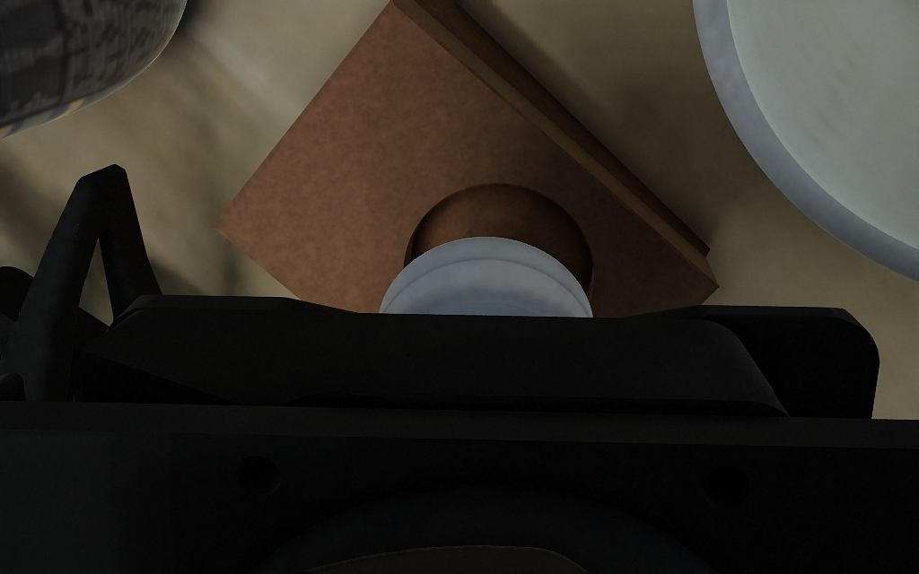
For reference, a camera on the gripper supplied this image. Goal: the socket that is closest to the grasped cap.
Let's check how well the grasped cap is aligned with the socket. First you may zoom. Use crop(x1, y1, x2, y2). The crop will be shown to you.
crop(380, 80, 740, 440)
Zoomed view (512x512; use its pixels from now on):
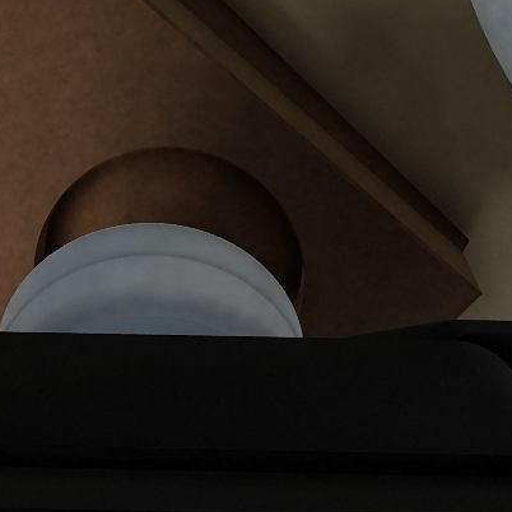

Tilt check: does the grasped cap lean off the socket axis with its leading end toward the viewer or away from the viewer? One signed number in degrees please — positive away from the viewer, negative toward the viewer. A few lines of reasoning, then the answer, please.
Leading end at [149, 361]
10 mm back along its center line: [149, 399]
If it were straight, that would be at [143, 387]
The difference has a component of 11.3 px away from the viewer
At about 7.34 px/mm, that's 11.3 / 7.34 = 1.5 mm
Its rear end leans asin(1.5 / 10) = 9° that way, so its leading end points toward the viewer
Answer: -9
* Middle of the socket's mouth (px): [167, 280]
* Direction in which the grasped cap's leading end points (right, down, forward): [0.02, -0.45, 0.89]
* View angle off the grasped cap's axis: 29°
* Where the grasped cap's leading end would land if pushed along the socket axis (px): [169, 281]
